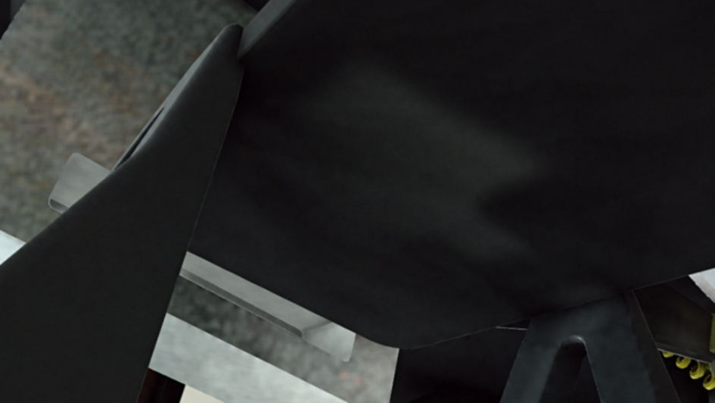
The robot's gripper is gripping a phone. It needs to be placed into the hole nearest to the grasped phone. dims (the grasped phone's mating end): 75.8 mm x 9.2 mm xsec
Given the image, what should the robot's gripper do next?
Tilt the phone's tail end 5 deg away from the camera, pivoting on its leading end. Shift the phone 5.1 mm up in the image. Then slide it straight in.
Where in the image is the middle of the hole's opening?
(220, 264)
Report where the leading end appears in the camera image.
(263, 269)
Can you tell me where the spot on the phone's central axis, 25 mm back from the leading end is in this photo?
(323, 237)
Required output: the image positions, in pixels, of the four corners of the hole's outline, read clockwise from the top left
(73, 149), (360, 311), (349, 363), (45, 205)
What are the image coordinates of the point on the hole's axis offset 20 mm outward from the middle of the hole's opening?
(268, 239)
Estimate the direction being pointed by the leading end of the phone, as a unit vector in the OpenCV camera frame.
[-0.52, 0.33, 0.79]
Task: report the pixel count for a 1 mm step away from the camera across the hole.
3.7
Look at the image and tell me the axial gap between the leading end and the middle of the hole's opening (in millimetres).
12.7
